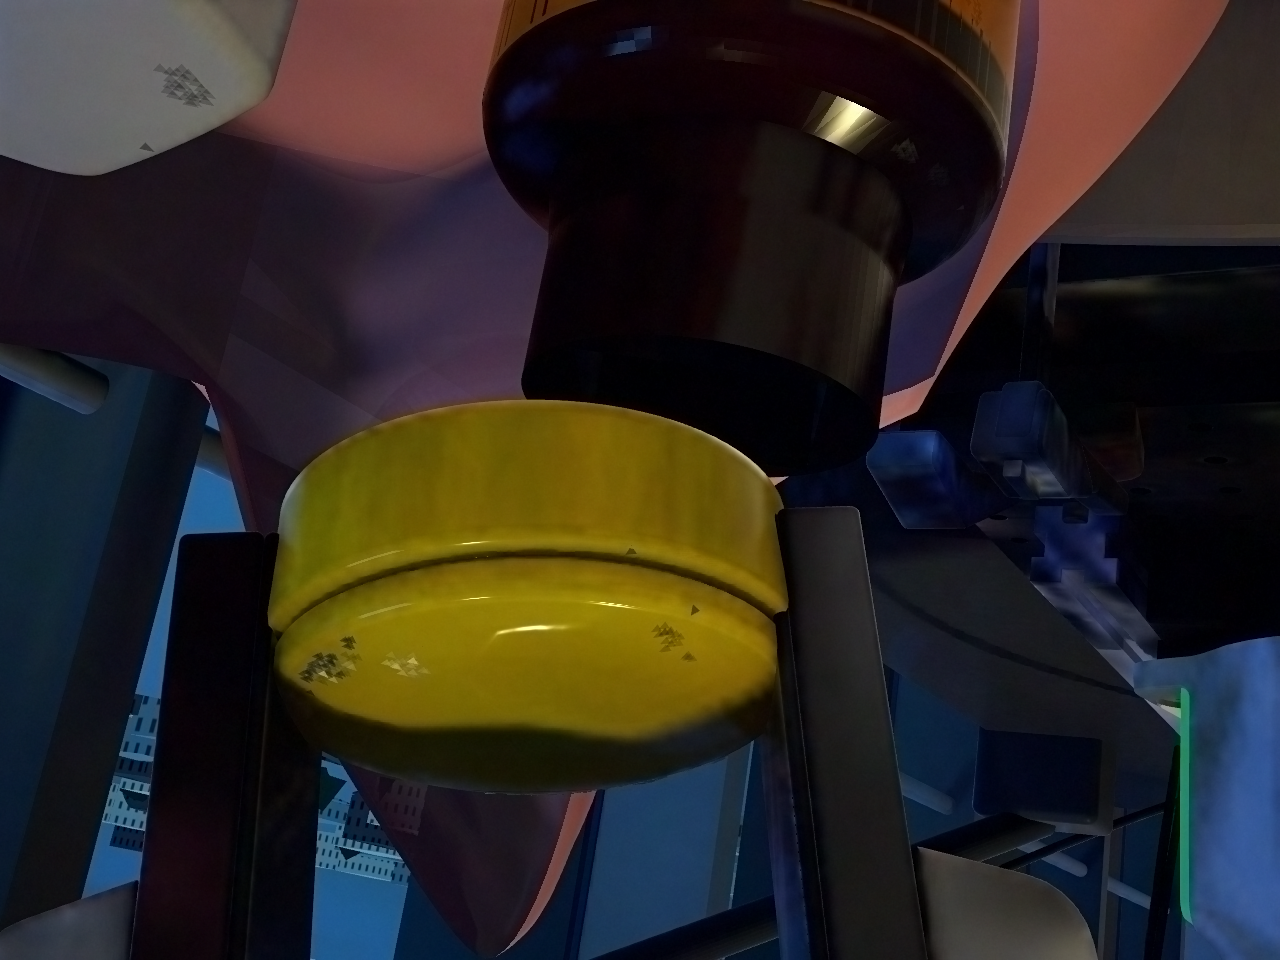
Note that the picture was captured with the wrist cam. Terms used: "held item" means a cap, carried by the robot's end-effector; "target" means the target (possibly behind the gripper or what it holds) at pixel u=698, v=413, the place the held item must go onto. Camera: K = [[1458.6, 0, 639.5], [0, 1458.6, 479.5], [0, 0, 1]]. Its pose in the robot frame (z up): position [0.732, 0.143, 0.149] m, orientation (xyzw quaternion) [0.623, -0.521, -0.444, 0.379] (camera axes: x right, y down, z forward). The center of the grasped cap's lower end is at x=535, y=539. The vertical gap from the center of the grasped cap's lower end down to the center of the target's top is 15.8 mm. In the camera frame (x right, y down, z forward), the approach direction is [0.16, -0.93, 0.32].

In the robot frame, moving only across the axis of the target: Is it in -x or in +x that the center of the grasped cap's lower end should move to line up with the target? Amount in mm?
6.9 mm -x
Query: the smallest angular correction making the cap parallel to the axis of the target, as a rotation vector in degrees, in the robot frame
[-10, -13, 0]
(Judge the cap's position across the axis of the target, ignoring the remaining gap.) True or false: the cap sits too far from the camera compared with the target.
False
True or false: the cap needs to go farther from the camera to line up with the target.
True
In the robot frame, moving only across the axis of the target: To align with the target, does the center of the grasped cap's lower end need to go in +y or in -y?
-y
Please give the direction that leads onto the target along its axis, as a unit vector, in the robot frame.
[0.00, 0.00, -1.00]
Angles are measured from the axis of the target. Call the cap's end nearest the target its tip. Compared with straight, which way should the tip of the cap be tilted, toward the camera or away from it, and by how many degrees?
Toward the camera, 13°
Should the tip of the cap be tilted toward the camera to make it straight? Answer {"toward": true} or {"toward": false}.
{"toward": true}
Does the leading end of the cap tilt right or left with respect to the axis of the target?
Left
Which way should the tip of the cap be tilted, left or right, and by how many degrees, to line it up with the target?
Right, 10 degrees
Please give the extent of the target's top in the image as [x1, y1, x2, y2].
[522, 333, 879, 478]
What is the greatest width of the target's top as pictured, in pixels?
360
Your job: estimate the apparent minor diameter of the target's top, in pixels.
133
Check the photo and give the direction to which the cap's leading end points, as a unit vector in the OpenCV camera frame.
[-0.03, -0.86, 0.51]
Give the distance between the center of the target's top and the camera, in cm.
12.9 cm
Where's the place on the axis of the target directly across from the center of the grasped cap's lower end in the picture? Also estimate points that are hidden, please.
x=670, y=584
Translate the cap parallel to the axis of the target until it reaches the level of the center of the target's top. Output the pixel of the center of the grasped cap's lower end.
x=569, y=360
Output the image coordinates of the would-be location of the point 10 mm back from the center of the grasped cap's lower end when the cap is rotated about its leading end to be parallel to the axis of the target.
x=512, y=660
